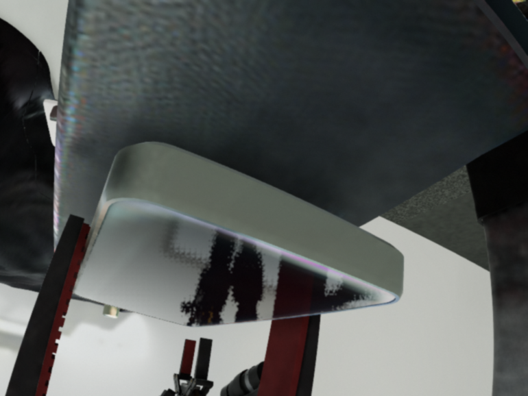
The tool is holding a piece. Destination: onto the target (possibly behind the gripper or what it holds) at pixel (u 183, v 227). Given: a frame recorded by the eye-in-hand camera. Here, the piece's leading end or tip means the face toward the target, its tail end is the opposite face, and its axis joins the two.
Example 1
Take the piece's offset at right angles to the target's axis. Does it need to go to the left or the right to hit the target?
left
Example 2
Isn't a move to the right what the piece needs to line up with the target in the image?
No
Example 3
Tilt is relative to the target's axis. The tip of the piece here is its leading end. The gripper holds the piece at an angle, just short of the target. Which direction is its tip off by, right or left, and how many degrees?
Right, 4 degrees
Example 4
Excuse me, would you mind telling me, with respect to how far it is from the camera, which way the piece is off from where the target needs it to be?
Too near the camera
